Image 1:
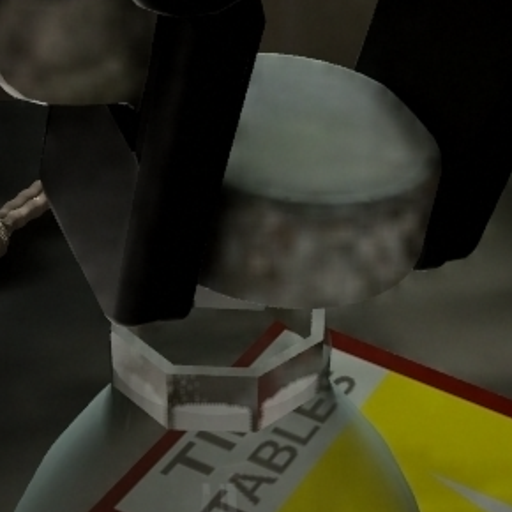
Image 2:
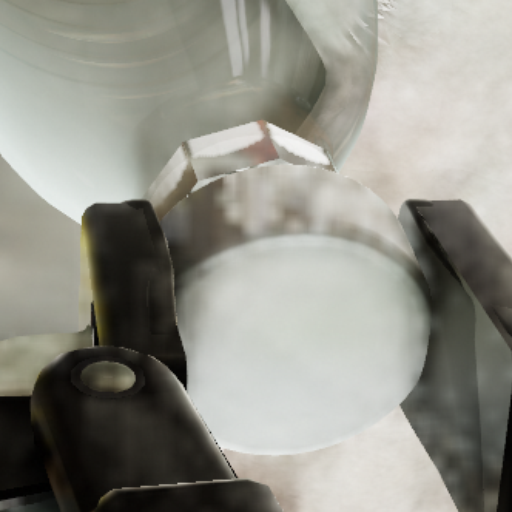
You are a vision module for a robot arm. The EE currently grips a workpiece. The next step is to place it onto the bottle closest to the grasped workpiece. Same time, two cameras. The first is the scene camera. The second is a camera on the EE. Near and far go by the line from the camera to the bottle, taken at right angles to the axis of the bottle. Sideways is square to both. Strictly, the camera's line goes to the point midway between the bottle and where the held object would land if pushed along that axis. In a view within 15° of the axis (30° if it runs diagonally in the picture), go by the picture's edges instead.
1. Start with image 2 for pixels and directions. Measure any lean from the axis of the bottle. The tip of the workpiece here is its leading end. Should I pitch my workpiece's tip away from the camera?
No.

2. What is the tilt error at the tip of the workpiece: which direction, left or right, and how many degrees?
Right, 3°

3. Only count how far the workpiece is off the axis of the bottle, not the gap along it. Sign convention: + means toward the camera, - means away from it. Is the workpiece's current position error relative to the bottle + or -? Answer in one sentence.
The error is +.

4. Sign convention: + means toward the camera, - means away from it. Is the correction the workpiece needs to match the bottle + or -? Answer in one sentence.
The correction is -.
